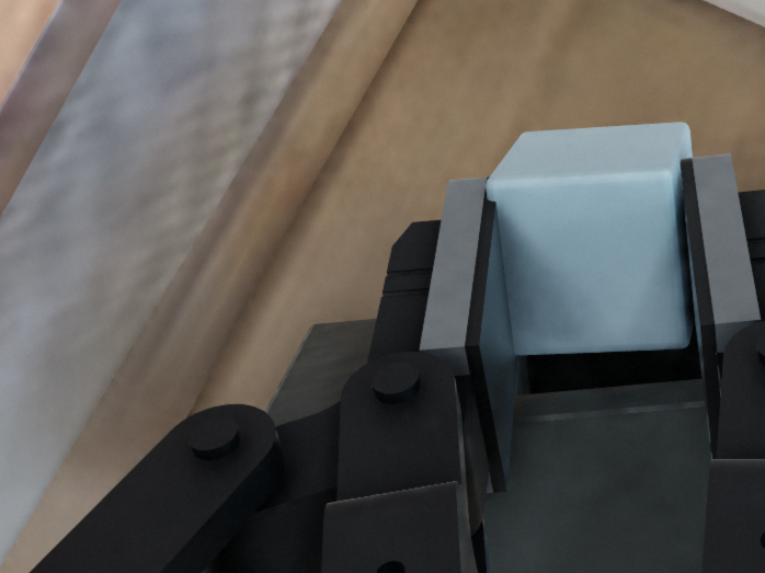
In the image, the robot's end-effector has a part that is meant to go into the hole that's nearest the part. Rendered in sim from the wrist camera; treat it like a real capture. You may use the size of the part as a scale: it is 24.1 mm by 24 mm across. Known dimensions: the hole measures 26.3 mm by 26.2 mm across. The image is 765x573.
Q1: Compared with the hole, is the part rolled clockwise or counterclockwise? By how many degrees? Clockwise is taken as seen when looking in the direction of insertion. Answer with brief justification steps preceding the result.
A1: Across its leading end, its midline runs from [523, 323] to [697, 315]
Matched to the hole, that would run from [521, 327] to [698, 311]
So it's rolled about 8° clockwise
So: clockwise, 8 degrees

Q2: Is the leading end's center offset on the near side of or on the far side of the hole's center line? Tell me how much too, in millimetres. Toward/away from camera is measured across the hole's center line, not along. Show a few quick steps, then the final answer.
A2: Leading end at [609, 319], hole at [610, 347]
Gap along the axis ≈ 5.5 mm
Pushed straight in, it lands at [613, 357]
Its miss has a component of 9.3 px to the near side
Scale that way ≈ 2.81 px/mm
Offset = 9.3 / 2.81 = 3.3 mm
So: near side, 3.3 mm

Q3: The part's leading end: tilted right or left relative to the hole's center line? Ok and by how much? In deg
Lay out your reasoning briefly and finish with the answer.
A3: Leading end at [609, 319]
20 mm back along its center line: [594, 178]
If it were straight, that would be at [594, 177]
The difference has a component of 0.5 px left
At about 7.59 px/mm, that's 0.5 / 7.59 = 0.1 mm
Its tail end leans asin(0.1 / 20) = 0° that way
So: 0 degrees

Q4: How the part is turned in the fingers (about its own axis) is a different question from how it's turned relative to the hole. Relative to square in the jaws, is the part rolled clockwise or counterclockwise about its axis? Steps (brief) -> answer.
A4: Across its leading end, its midline runs from [523, 323] to [697, 315]
Square in the fingers, that would run from [521, 327] to [698, 311]
So it's rolled about 7° clockwise
So: clockwise

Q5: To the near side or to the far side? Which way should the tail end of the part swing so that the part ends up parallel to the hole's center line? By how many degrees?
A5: 0 degrees

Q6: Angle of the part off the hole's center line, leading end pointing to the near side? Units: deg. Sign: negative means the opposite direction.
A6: 0

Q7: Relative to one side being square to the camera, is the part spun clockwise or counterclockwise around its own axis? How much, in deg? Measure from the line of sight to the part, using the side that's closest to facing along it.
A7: clockwise, 10 degrees
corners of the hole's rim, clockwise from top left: [522, 321], [700, 305], [711, 377], [510, 396]
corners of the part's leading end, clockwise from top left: [539, 291], [704, 283], [690, 351], [505, 359]
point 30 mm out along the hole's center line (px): [588, 138]
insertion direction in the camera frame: [0.10, 0.96, 0.25]
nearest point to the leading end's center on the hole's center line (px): [606, 311]
